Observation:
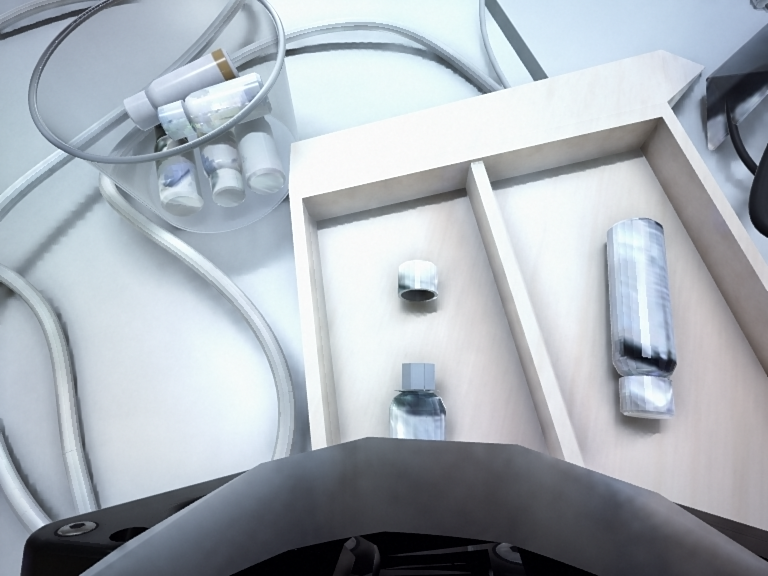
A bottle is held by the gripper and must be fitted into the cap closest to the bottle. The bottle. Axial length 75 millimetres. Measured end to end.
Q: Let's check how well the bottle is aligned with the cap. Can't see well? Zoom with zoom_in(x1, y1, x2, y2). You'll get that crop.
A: zoom_in(330, 240, 560, 470)
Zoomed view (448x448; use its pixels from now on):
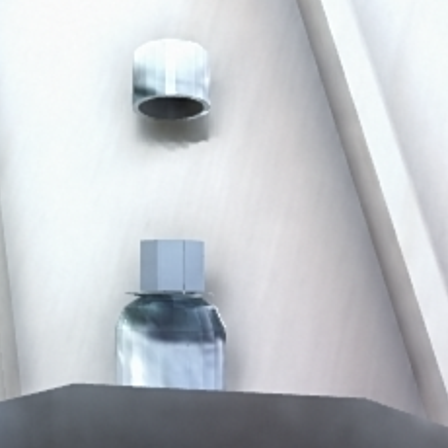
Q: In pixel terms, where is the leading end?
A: [172, 241]
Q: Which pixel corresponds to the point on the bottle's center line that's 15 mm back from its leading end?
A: [172, 318]
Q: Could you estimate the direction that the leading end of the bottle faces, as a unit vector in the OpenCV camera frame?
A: [0.01, -0.97, 0.22]
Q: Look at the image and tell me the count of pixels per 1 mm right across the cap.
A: 4.5
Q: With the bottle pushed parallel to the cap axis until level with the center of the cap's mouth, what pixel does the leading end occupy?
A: [171, 93]
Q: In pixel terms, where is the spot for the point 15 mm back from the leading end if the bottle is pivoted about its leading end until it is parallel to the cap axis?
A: [172, 318]
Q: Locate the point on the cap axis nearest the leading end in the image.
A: [171, 249]
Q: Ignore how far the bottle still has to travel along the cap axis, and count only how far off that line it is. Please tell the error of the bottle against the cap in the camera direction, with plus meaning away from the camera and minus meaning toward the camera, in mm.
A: -9 mm
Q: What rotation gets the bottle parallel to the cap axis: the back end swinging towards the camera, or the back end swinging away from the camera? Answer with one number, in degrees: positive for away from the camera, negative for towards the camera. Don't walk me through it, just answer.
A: -8
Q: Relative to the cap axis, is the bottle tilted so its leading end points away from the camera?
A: no
